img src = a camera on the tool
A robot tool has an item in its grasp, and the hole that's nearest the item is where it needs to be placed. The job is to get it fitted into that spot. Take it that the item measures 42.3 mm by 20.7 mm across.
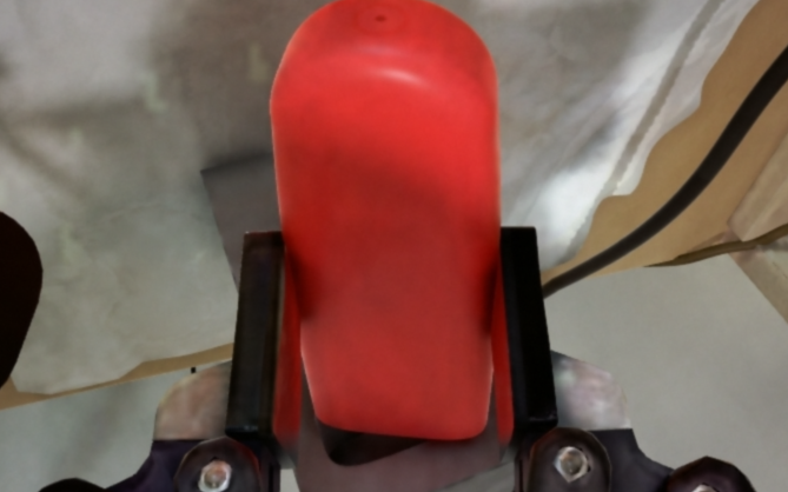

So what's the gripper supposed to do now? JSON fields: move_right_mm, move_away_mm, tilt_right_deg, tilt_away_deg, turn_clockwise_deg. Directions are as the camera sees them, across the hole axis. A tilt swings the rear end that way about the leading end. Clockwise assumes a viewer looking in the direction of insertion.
{"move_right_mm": 0.1, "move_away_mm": -0.2, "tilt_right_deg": 1, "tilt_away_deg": -1, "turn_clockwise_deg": -28}
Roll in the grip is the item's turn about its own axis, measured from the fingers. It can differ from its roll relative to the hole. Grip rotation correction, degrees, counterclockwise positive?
+8.3°
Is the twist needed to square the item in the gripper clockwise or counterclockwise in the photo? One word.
counterclockwise
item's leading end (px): (402, 397)
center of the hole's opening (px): (403, 407)
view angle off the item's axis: 29.1 degrees
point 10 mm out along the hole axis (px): (402, 387)
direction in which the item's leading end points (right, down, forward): [0.00, 0.64, 0.77]
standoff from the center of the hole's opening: 4.8 mm
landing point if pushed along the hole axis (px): (402, 406)
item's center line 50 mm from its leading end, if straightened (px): (398, 273)
